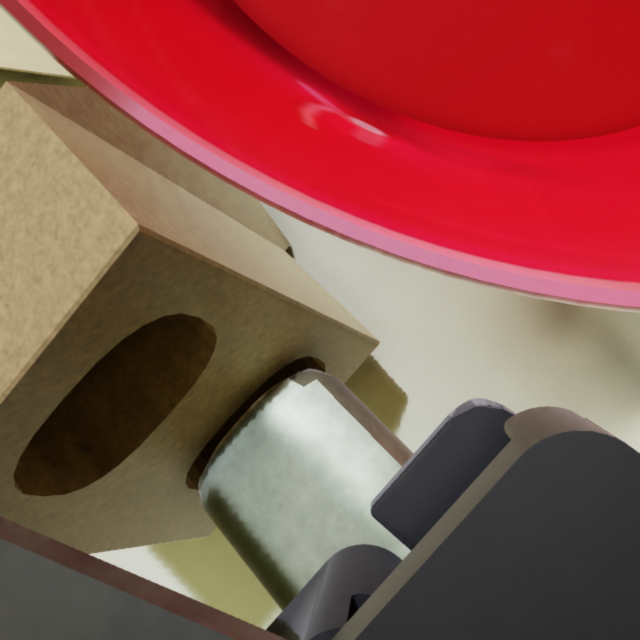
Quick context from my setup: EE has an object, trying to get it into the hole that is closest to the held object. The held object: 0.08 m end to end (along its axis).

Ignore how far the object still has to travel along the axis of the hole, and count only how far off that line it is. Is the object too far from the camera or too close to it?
Too close to the camera, by 4.3 mm.
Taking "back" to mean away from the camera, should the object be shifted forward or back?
back
